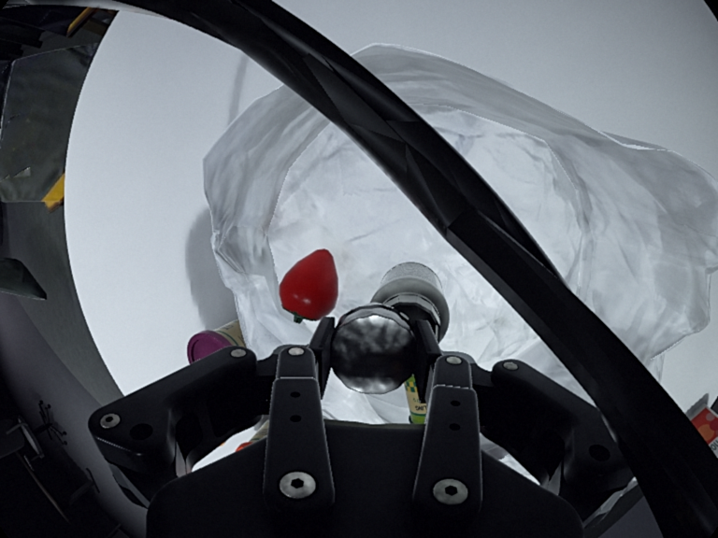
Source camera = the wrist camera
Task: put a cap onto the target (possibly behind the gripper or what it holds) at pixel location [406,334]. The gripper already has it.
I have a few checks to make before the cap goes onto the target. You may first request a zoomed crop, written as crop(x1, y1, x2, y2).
crop(250, 240, 460, 450)
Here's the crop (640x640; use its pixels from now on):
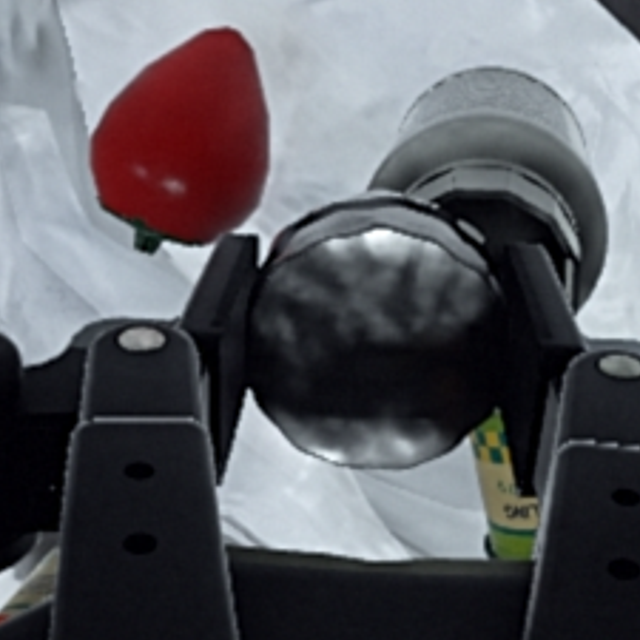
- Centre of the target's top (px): [477, 286]
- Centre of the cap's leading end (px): [378, 315]
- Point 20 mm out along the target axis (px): [471, 340]
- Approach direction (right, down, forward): [0.19, -0.18, 0.97]
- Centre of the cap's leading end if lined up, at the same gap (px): [474, 310]
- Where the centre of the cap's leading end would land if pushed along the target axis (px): [386, 291]
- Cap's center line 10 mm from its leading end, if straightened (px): [368, 343]
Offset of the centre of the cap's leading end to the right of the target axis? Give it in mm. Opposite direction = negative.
-14.3
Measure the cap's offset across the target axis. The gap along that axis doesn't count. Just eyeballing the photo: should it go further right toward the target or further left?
It should go further right.
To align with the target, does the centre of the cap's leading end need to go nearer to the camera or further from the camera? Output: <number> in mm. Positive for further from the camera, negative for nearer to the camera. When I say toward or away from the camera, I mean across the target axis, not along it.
-4.2
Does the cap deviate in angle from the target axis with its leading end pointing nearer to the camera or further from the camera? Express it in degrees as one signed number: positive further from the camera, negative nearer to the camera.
3
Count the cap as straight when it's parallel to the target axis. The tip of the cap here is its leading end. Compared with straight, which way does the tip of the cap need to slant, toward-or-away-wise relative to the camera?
Toward the camera
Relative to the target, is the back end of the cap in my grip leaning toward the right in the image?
Yes
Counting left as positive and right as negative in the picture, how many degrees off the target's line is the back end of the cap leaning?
-7°
